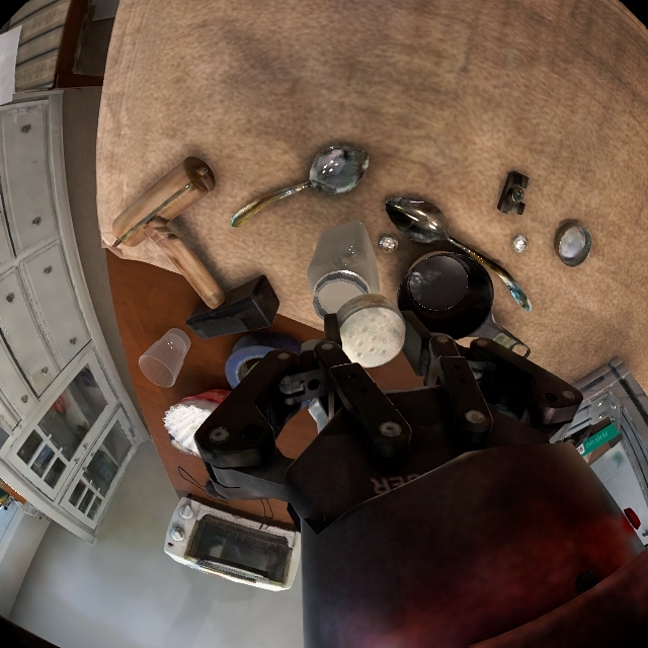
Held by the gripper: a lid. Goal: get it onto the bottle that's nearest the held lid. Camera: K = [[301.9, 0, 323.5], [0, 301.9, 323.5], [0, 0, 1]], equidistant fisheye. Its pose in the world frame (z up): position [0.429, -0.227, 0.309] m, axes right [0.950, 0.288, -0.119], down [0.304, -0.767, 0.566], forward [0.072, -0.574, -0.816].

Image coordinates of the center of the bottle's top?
(341, 304)

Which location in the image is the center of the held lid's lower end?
(367, 324)

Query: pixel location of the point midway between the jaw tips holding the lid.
(367, 328)

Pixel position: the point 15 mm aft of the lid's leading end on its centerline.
(372, 338)

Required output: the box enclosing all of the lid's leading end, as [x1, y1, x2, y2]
[332, 292, 400, 352]

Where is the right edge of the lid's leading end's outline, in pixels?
(400, 323)

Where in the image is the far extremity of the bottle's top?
(340, 327)

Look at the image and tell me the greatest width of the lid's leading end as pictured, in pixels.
70 px

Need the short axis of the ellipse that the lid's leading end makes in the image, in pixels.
58 px

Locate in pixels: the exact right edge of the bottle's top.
(369, 306)

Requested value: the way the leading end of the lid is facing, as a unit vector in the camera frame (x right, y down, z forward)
[-0.06, -0.50, 0.86]

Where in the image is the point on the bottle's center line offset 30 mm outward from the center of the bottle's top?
(336, 332)

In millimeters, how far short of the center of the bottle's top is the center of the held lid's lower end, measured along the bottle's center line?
15 mm

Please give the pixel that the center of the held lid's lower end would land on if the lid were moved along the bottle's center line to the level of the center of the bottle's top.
(367, 311)

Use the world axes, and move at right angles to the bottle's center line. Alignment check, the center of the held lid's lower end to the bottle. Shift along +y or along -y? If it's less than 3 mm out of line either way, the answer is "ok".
ok

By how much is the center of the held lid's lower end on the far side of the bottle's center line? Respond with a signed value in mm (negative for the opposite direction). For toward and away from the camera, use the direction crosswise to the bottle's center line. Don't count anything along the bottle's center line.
4

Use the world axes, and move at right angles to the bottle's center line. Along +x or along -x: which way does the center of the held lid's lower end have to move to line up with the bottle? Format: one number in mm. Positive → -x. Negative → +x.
17

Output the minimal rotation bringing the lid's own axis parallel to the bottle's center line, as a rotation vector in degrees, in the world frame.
[7, -8, 0]

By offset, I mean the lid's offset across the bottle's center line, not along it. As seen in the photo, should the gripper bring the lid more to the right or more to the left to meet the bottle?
It should bring it more to the left.

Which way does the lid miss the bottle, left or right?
right

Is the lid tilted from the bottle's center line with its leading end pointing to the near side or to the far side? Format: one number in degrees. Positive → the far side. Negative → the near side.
5

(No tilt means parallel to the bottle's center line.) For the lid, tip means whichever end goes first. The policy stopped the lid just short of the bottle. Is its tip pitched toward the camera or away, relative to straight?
Its tip is pitched away from the camera.

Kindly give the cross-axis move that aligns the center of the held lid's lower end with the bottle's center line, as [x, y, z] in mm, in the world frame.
[-16.9, -1.0, 0.0]

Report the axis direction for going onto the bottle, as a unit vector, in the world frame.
[0.00, 0.00, -1.00]
